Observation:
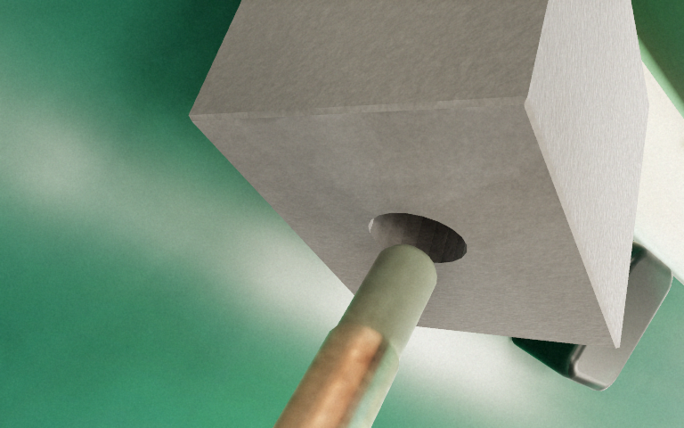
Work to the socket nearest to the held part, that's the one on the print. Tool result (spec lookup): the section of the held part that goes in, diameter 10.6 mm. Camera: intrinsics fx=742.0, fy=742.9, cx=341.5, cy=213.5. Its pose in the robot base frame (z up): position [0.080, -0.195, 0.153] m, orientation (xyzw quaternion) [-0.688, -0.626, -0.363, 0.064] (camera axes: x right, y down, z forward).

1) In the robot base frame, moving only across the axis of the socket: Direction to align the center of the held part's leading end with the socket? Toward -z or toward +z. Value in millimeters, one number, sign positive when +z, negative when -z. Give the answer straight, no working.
0.2
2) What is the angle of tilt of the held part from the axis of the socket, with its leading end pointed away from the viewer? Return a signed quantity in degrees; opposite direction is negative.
19
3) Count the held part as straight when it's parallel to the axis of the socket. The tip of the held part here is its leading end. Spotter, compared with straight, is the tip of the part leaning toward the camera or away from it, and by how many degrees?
Away from the camera, 19°
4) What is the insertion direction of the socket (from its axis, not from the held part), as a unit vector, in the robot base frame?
[-0.60, 0.64, -0.47]
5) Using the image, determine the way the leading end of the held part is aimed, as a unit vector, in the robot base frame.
[-0.28, 0.83, -0.48]
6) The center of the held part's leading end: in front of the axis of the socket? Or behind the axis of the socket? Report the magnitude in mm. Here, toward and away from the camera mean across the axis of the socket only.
0.2 mm behind
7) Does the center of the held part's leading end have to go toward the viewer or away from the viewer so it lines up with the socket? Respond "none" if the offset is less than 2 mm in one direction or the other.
none
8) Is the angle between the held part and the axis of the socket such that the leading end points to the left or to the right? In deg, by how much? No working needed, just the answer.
10 degrees right
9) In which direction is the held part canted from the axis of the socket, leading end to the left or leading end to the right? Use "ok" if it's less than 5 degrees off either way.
right
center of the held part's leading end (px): (409, 265)
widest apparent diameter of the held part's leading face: 64 px
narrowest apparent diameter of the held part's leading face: 43 px
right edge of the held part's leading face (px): (439, 277)
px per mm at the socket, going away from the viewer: 2.8
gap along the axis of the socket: 4.5 mm
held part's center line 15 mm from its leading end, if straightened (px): (384, 357)
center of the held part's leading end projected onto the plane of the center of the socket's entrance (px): (416, 239)
